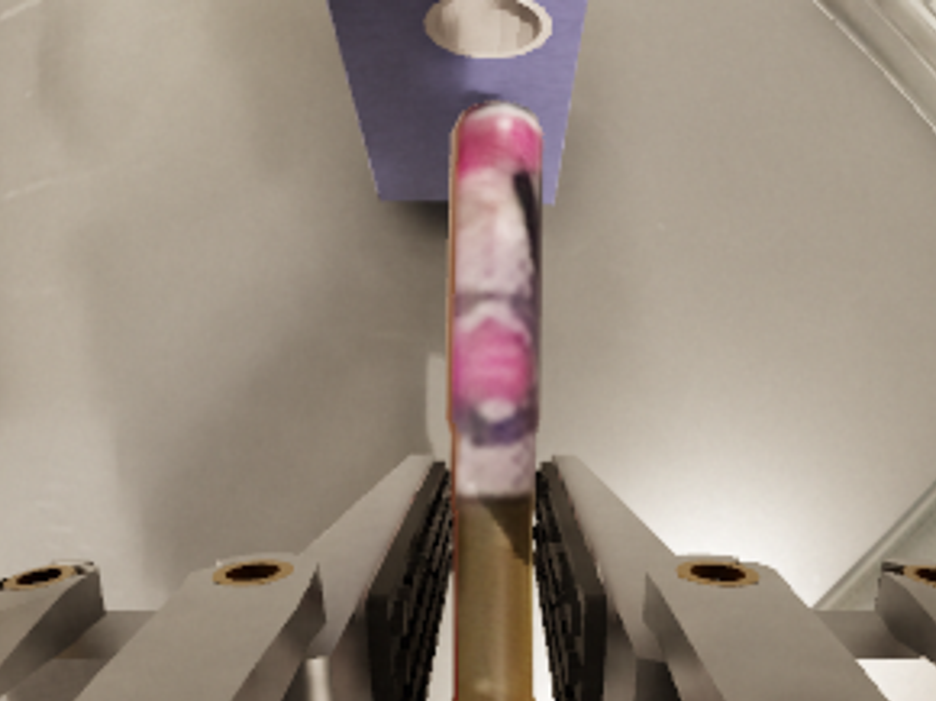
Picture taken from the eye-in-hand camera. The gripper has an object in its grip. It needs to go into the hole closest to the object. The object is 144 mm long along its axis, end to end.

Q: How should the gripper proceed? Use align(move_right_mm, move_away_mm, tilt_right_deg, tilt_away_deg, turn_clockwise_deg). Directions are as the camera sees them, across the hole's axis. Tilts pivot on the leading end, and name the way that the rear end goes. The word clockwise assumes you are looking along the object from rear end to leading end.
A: align(-3.0, -12.7, -2, -10, 0)

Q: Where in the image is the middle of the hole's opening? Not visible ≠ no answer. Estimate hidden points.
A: [487, 25]

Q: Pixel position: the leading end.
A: [498, 114]

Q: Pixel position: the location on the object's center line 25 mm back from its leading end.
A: [495, 237]

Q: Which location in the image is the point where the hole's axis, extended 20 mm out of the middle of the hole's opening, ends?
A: [480, 109]

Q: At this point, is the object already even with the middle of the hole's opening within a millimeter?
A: no

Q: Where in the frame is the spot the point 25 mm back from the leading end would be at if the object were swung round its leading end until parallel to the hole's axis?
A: [491, 227]

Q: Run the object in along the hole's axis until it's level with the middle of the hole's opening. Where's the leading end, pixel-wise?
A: [501, 69]
